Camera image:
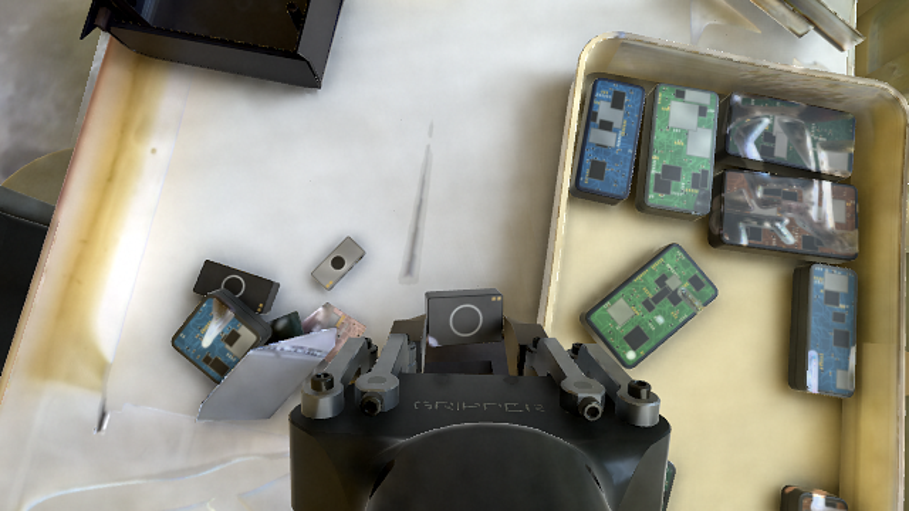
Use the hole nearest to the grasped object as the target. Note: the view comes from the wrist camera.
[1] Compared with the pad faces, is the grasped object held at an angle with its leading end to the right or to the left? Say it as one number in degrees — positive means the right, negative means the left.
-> 2
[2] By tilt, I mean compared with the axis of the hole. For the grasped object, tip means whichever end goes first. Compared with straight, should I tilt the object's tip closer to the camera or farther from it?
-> Farther from the camera.
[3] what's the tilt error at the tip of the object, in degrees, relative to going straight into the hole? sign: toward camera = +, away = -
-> +4°
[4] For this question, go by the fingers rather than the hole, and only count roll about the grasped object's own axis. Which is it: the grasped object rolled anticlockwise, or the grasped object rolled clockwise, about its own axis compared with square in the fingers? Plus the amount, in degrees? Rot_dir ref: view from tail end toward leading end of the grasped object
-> anticlockwise, 11°
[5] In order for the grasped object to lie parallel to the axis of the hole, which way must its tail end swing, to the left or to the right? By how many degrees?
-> left, 2°
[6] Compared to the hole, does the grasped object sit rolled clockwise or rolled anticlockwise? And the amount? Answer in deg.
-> anticlockwise, 10°
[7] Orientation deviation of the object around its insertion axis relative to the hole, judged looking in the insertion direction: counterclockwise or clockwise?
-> counterclockwise
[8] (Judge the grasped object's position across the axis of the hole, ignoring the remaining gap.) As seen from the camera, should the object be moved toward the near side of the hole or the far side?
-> near
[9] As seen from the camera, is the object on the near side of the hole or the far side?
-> far
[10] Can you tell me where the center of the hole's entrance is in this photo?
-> (453, 367)
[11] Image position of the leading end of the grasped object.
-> (463, 340)
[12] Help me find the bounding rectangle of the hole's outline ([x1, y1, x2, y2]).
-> [413, 360, 493, 375]
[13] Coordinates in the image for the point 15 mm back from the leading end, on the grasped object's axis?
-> (463, 310)
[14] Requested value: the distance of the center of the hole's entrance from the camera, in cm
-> 23.9 cm
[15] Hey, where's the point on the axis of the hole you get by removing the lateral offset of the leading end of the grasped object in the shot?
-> (452, 347)
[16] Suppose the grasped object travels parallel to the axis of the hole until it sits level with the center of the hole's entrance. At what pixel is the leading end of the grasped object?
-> (464, 360)
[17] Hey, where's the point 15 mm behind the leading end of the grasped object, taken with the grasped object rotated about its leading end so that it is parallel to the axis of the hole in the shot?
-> (462, 311)
